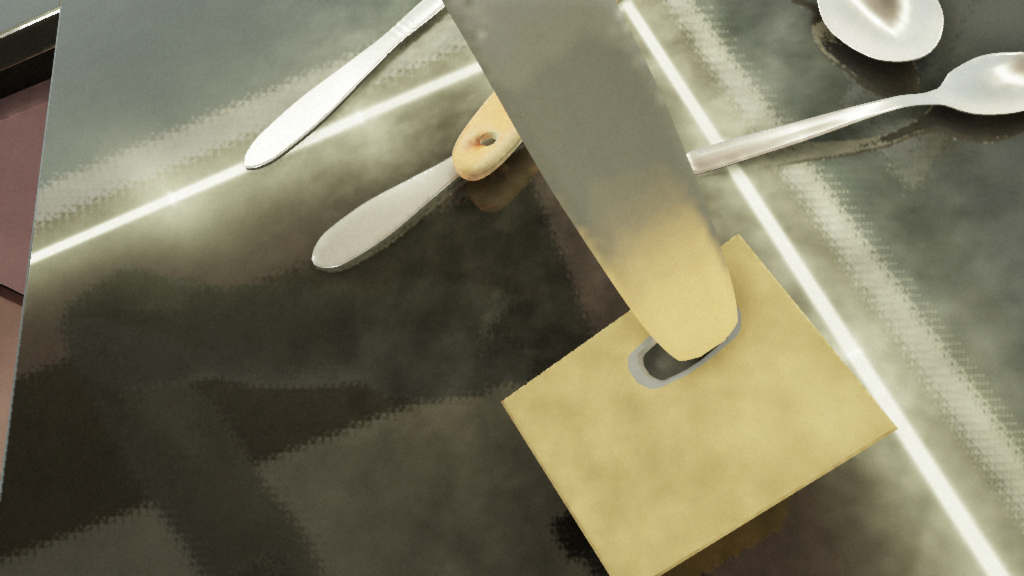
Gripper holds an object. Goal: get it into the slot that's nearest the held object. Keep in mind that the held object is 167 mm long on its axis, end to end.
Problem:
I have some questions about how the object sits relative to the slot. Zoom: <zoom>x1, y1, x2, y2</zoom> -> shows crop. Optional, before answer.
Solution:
<zoom>620, 240, 850, 470</zoom>
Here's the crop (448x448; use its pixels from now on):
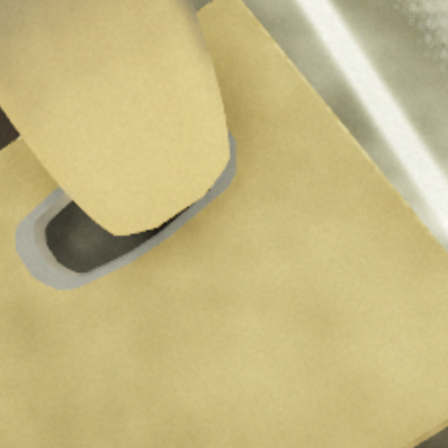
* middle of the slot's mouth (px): [126, 200]
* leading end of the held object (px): [176, 207]
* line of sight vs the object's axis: 14°
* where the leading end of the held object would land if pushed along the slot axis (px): [176, 209]
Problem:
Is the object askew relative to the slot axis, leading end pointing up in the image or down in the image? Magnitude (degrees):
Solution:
10° down
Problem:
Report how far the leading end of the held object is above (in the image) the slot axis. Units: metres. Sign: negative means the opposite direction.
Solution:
-0.0009
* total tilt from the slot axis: 13°
